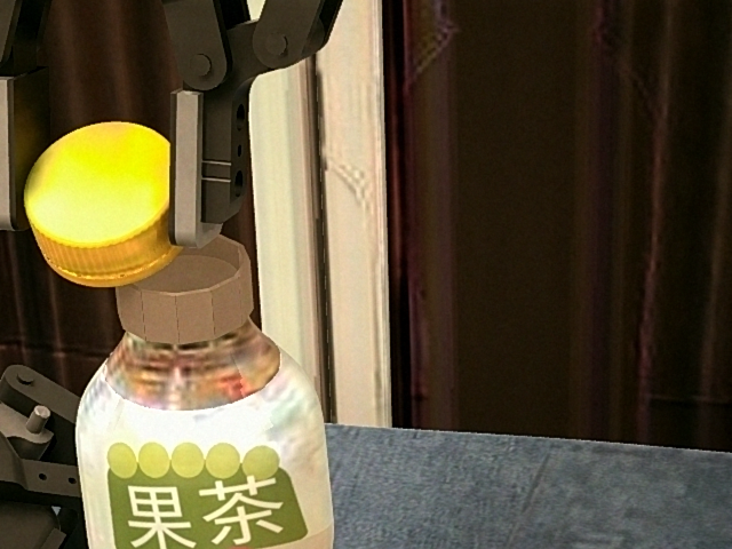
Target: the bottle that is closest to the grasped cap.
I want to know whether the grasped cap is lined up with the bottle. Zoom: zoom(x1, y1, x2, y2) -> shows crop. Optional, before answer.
zoom(0, 0, 450, 450)
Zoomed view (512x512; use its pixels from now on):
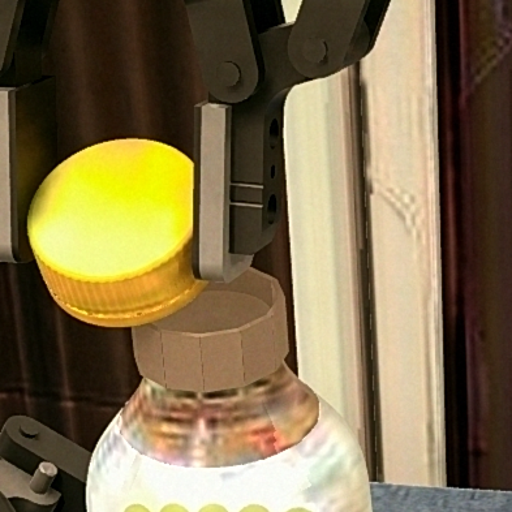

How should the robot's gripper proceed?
Swing the grasped cap's top 9 degrees right and 24 degrees to the far side, pivoting on its leading end. Move the grasped cap 14.7 mm right and 4.9 mm to the near side. Then slide it straight on.

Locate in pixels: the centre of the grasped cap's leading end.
[133, 255]

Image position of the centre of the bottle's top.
[206, 299]

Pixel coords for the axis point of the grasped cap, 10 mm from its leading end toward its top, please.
[122, 226]

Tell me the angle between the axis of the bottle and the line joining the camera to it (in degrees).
62

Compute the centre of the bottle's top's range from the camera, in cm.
52.7 cm

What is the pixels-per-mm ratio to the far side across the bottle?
2.2

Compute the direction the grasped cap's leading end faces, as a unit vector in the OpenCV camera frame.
[0.14, 0.59, 0.79]

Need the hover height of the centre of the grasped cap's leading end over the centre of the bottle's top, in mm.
9.7

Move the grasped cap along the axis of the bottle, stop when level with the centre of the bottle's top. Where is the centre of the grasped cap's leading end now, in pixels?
[137, 294]

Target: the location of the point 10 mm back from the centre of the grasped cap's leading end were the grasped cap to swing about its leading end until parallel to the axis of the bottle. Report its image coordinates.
[129, 213]
